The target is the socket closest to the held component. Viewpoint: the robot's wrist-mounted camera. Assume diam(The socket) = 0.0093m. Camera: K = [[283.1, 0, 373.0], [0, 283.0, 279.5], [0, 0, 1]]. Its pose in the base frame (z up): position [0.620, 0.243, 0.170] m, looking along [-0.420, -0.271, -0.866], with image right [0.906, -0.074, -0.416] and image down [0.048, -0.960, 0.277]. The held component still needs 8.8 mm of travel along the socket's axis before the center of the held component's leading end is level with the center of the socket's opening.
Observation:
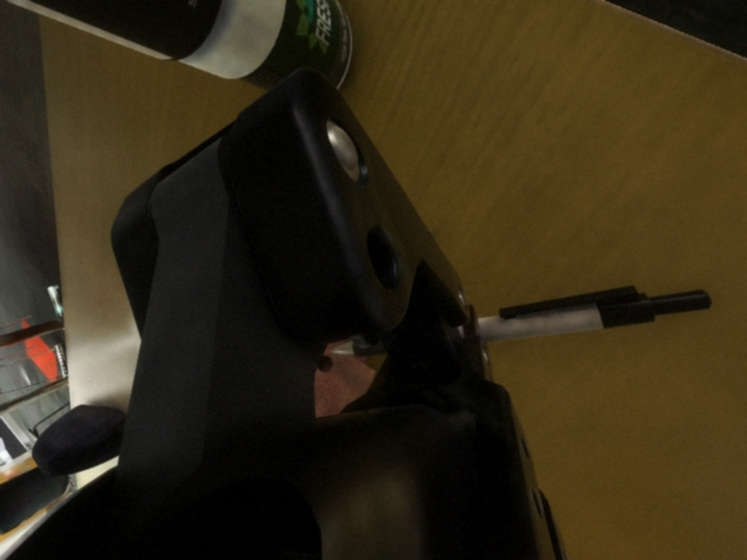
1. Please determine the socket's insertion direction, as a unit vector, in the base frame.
[-0.83, -0.44, -0.35]

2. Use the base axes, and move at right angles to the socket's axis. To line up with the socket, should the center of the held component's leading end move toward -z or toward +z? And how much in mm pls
+z, 2.7 mm

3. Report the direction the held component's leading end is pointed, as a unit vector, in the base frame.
[-0.94, -0.32, -0.07]
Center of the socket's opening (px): (325, 363)
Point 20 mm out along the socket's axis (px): (342, 361)

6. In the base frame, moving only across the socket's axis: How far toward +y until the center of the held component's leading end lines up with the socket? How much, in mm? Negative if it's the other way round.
-5.2
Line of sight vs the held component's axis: 46°
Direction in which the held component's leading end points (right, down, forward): [-0.80, 0.24, 0.55]

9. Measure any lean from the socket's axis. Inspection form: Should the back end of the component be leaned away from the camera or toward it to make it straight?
The back end should be leaned 18° toward the camera.

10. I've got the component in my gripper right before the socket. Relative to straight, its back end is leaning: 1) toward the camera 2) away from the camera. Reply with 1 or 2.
2
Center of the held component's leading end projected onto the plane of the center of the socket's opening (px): (324, 352)
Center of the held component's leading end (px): (331, 351)

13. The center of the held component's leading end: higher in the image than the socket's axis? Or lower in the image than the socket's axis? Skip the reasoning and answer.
Higher

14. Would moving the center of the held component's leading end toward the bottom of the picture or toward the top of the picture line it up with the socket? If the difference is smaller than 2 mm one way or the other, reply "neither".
Down
